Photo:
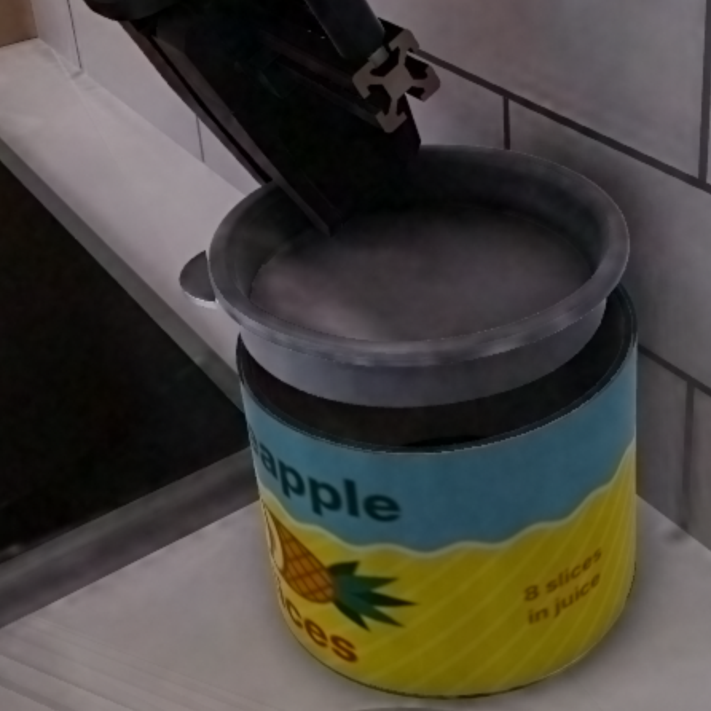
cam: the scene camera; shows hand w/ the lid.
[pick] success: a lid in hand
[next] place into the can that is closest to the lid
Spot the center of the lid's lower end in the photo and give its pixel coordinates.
(422, 297)
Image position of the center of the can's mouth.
(436, 325)
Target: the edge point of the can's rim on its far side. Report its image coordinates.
(427, 232)
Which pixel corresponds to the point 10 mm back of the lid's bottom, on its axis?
(419, 243)
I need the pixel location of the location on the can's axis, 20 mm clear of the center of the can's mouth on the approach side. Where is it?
(427, 217)
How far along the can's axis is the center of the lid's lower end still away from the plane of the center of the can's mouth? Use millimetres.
3.8 mm
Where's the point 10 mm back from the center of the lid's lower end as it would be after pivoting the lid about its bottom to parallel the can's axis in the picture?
(418, 243)
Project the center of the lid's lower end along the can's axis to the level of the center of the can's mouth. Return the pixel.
(424, 316)
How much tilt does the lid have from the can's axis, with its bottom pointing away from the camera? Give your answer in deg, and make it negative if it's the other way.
0
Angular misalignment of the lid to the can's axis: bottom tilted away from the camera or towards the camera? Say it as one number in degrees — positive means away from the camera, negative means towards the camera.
0
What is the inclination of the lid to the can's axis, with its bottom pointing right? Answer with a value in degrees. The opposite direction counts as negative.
-1
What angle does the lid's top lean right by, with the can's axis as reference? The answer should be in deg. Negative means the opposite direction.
1
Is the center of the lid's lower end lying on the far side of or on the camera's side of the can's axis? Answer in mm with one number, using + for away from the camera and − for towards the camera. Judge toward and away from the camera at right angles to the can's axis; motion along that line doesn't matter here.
2.8
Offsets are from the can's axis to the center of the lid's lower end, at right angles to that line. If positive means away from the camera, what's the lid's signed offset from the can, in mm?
+2.8 mm
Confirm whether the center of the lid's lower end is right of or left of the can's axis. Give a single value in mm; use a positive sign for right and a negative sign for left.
-1.8
